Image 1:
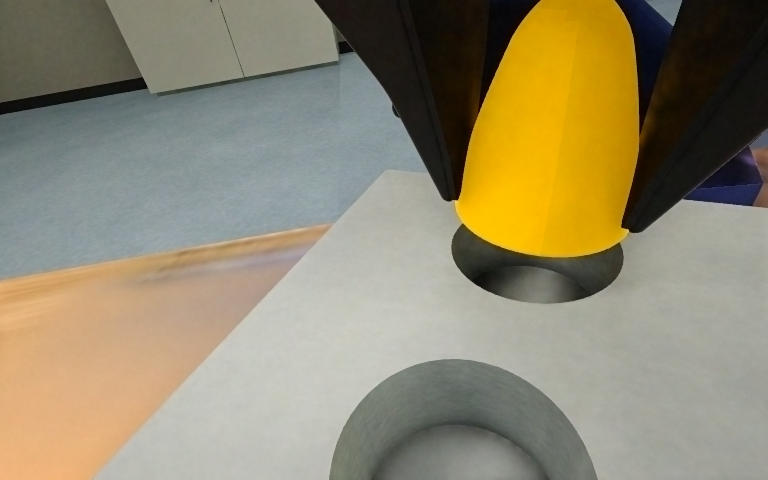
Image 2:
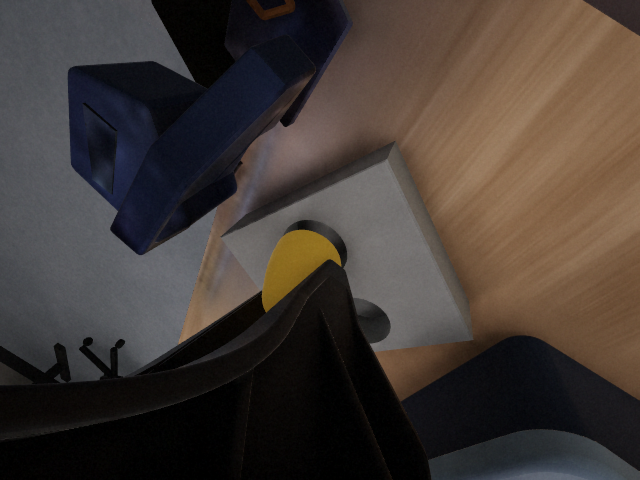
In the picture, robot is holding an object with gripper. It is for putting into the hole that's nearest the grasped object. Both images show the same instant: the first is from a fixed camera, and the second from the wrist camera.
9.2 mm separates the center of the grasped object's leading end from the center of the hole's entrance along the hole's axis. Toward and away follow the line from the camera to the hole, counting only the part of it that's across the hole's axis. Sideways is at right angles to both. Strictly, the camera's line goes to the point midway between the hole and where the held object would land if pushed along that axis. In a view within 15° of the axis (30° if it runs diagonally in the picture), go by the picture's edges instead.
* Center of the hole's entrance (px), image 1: [532, 245]
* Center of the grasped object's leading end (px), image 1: [537, 208]
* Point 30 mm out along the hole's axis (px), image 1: [545, 106]
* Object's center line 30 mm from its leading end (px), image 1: [567, 45]
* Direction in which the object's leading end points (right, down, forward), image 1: [0.07, 0.81, 0.58]
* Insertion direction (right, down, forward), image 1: [0.15, 0.79, 0.59]
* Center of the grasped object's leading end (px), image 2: [307, 260]
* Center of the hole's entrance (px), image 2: [313, 250]
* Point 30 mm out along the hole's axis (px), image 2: [290, 289]
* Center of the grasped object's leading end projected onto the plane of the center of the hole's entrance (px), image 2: [314, 249]
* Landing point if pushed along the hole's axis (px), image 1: [534, 244]
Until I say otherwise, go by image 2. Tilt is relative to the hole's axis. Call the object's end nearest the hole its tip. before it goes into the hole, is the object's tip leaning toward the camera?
no
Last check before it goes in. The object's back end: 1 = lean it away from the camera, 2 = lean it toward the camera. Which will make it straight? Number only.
1
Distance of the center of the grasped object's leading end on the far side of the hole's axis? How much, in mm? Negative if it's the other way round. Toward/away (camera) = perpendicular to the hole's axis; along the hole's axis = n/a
-0.5
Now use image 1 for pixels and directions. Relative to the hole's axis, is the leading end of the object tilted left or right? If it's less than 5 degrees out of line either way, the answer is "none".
none
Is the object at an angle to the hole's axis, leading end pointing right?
No
